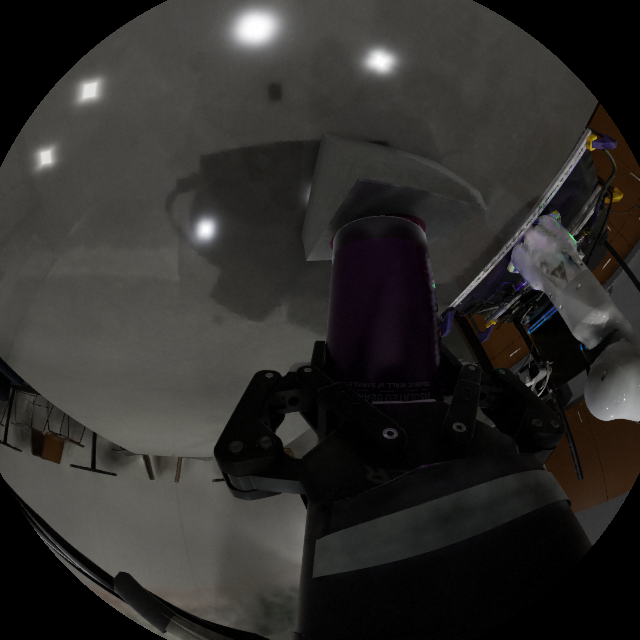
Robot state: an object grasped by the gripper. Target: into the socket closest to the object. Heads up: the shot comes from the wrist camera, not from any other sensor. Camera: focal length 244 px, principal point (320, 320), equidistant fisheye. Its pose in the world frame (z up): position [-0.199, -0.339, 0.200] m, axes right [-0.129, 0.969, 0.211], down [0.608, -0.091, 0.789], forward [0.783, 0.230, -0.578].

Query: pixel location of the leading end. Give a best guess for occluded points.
(379, 240)
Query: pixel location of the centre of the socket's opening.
(378, 238)
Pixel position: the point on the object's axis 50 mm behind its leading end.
(383, 307)
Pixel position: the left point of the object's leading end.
(335, 245)
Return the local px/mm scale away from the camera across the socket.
0.5
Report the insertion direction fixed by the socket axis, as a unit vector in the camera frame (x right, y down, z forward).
[-0.15, -0.98, 0.12]
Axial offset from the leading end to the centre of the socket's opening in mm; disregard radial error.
10.5 mm
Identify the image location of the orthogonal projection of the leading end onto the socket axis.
(381, 250)
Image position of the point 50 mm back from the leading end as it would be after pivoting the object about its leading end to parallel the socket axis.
(394, 308)
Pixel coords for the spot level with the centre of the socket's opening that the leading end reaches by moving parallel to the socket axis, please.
(376, 227)
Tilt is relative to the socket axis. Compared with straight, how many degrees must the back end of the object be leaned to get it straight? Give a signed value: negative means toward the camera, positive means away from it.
+7°
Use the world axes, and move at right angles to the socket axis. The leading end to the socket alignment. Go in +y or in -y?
+y
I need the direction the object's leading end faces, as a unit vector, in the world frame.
[-0.46, 0.17, -0.87]
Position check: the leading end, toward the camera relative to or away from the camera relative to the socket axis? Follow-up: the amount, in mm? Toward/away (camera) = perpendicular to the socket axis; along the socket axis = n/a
Toward, 20.2 mm
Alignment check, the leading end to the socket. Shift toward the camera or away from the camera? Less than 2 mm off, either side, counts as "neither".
Away
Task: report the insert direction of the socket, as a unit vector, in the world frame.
[-0.49, -0.03, -0.87]
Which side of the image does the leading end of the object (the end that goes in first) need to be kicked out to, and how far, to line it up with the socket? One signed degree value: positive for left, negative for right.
9°
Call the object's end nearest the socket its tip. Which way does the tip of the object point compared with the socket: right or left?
Right
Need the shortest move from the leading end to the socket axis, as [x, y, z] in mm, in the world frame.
[15.2, 10.0, -8.8]
